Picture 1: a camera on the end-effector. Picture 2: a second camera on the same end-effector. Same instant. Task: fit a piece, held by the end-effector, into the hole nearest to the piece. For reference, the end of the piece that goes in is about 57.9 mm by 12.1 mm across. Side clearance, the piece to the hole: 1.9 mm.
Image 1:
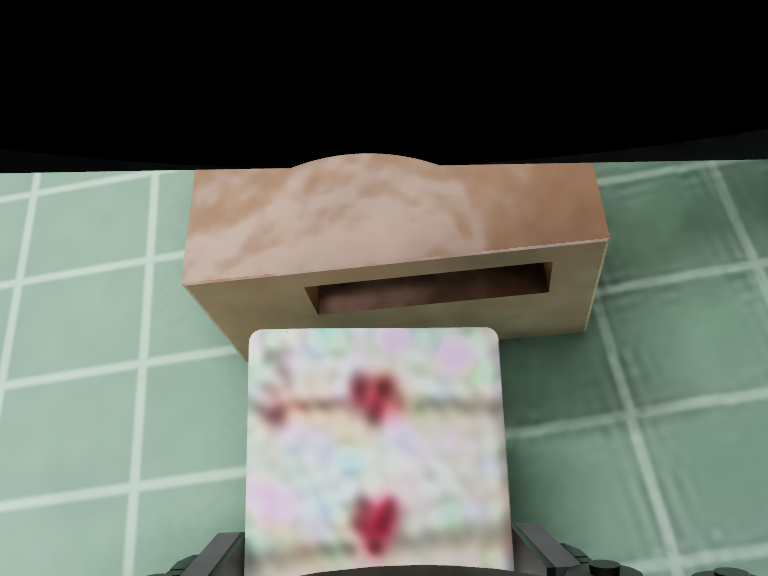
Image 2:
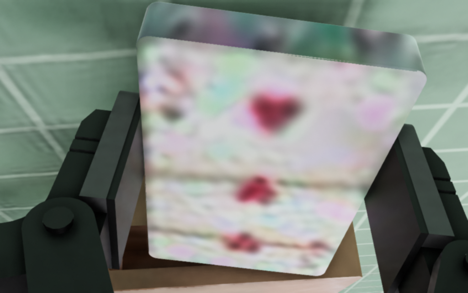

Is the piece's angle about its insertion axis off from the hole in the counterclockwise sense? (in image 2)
No.
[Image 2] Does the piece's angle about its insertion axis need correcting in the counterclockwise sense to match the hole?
Yes.
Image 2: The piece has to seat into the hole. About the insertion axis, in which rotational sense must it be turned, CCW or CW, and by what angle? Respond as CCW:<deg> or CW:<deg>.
CCW:9
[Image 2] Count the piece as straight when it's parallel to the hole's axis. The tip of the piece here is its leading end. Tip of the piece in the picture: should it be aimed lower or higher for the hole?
higher
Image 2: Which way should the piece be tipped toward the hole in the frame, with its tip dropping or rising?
rising
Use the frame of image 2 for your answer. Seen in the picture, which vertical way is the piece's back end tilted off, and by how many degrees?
Up, 15°
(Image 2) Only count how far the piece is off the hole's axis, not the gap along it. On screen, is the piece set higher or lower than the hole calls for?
lower
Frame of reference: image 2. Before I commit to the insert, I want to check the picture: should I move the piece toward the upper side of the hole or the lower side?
Move it toward the upper side in the picture.
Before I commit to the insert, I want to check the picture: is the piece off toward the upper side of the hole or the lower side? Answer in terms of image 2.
It's off toward the lower side in the picture.
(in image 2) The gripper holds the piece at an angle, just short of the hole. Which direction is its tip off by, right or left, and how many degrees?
Left, 2 degrees
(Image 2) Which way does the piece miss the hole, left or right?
right
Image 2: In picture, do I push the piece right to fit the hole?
No
